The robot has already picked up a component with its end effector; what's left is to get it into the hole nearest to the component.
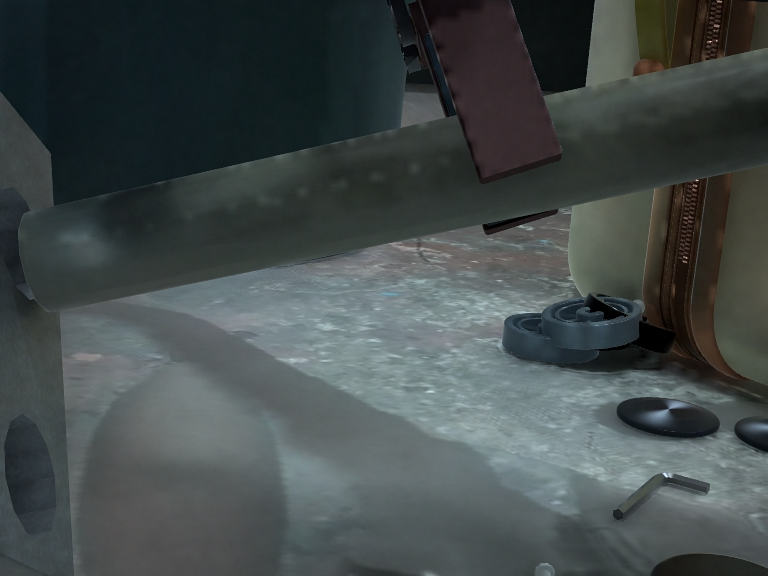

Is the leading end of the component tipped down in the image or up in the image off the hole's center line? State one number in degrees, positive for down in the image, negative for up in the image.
0
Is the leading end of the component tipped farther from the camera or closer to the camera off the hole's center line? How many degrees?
0 degrees
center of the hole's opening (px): [21, 242]
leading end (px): [36, 262]
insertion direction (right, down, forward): [-0.98, 0.21, 0.08]
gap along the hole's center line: 3.5 mm
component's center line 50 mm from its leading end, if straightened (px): [217, 223]
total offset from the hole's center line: 6.5 mm
